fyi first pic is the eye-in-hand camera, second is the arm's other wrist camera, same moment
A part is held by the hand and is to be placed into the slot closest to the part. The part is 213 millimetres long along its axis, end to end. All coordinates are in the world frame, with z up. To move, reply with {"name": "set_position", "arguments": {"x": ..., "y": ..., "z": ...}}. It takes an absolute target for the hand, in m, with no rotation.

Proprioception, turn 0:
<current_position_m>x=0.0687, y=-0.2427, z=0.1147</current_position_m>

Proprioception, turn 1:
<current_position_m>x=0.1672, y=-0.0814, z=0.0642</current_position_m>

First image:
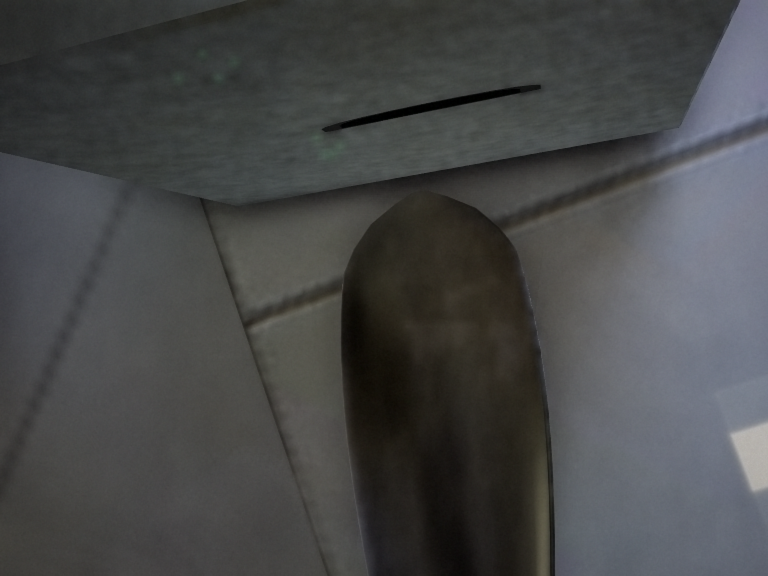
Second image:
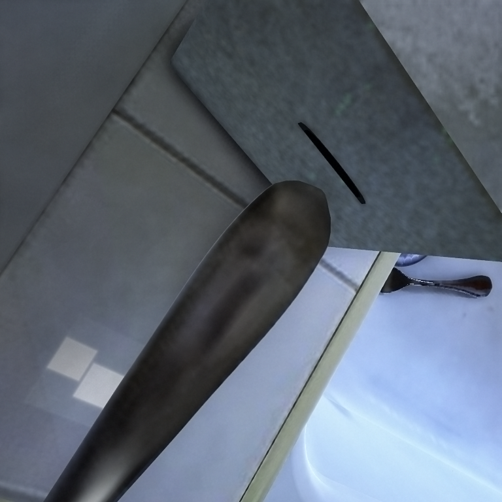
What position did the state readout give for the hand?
x=0.1672, y=-0.0814, z=0.0642

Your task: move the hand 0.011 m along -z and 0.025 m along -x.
{"name": "set_position", "arguments": {"x": 0.1422, "y": -0.0814, "z": 0.0532}}
